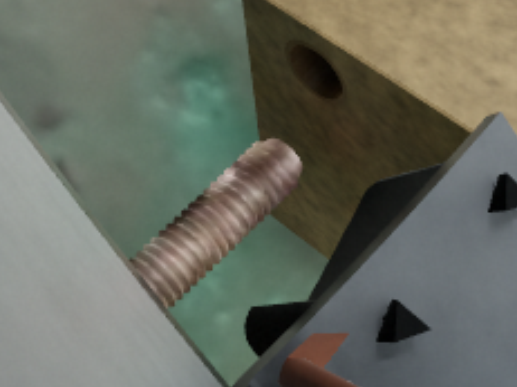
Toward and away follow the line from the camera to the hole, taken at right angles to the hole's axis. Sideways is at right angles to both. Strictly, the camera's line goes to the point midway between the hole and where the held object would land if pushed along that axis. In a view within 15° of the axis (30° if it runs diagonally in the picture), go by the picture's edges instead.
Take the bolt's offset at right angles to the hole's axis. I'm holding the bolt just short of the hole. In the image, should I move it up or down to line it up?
up
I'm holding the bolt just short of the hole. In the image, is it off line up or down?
down
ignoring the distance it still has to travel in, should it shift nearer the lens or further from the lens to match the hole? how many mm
nearer the lens, 16.2 mm
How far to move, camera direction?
16.2 mm toward the camera.
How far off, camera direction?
16.2 mm too far from the camera.
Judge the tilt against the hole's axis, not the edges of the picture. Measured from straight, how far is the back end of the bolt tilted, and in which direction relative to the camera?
3°, toward the camera
